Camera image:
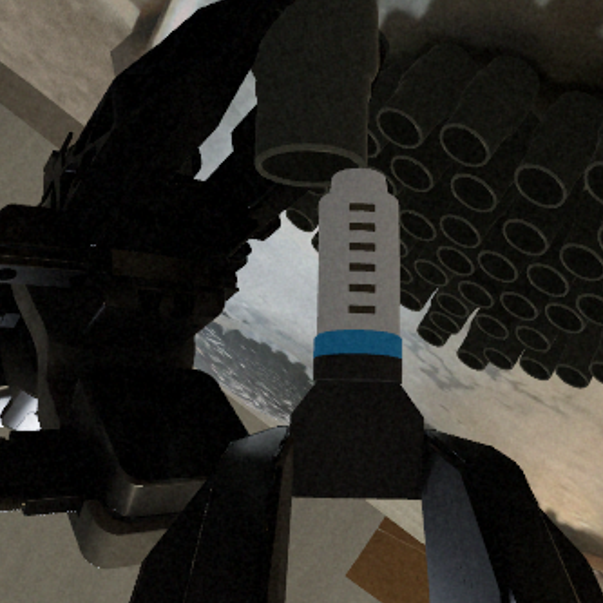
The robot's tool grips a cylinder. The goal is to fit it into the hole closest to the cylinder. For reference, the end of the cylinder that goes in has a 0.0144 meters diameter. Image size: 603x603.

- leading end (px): (359, 179)
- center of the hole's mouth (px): (310, 169)
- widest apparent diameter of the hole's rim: 99 px
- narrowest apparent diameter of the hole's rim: 36 px
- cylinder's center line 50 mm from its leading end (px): (356, 451)
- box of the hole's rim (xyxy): [260, 150, 359, 186]
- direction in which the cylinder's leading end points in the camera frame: [0.02, -1.00, 0.01]
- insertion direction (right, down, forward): [0.03, -1.00, -0.06]
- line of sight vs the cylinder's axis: 65°
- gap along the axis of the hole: 2 mm
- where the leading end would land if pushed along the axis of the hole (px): (359, 170)

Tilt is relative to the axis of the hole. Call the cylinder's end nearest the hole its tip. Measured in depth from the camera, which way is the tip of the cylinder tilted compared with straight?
Away from the camera

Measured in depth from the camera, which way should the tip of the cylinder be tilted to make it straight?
Toward the camera

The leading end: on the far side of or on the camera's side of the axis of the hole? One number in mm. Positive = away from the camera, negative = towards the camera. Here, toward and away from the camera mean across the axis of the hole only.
0
